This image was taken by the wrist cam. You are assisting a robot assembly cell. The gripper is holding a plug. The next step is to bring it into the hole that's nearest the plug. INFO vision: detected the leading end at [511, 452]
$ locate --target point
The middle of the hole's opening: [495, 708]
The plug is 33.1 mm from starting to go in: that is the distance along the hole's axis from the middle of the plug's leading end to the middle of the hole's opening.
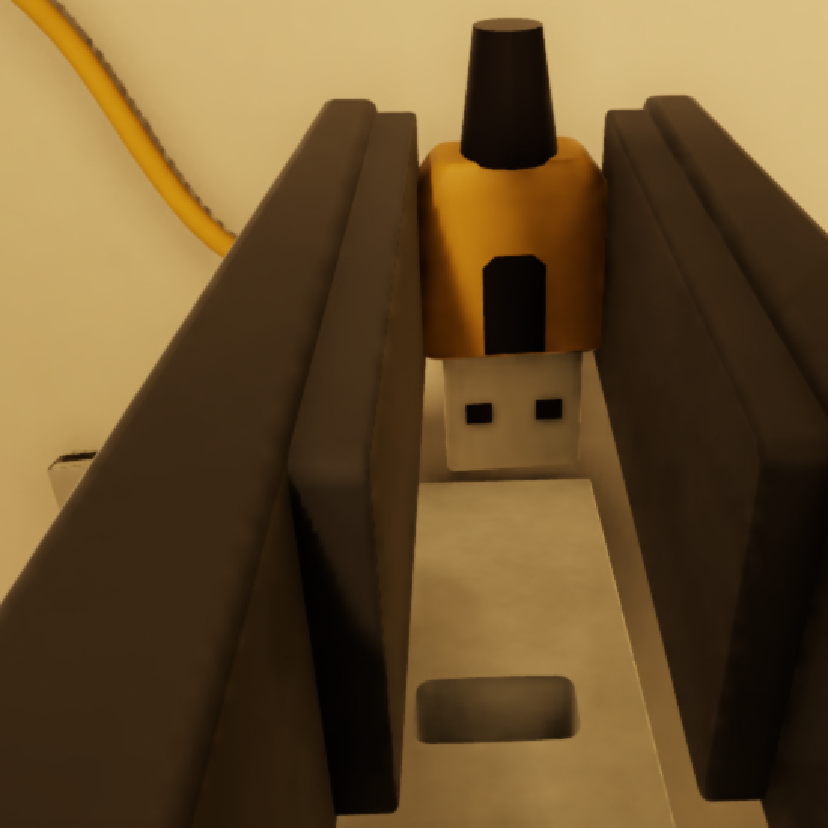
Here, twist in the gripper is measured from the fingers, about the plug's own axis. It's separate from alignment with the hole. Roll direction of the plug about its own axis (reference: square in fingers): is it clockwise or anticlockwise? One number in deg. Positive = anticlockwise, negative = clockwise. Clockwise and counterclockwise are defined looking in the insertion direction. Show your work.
Across its leading end, its midline runs from [446, 457] to [576, 448]
Square in the fingers, that would run from [446, 455] to [576, 450]
So it's rolled about 3° anticlockwise
Final answer: 3

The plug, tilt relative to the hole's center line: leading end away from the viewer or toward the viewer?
Away

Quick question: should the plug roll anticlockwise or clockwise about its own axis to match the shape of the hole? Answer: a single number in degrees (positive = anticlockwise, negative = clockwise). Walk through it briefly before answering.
Across its leading end, its midline runs from [446, 457] to [576, 448]
Matched to the hole, that would run from [446, 454] to [576, 450]
So it's rolled about 3° anticlockwise
Final answer: -3

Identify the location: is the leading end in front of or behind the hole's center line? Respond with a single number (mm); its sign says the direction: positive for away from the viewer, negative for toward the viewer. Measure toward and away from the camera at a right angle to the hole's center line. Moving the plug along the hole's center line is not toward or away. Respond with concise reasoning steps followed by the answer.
Leading end at [511, 452], hole at [495, 708]
Gap along the axis ≈ 33.1 mm
Pushed straight in, it lands at [515, 741]
Its miss has a component of 33.5 px toward the viewer
Scale that way ≈ 7.55 px/mm
Offset = 33.5 / 7.55 = 4.4 mm
Final answer: -4.4

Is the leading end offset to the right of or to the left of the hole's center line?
Right

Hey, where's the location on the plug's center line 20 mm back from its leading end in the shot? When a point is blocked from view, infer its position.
[509, 257]

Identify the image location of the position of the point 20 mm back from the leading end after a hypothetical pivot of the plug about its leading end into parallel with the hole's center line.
[509, 244]
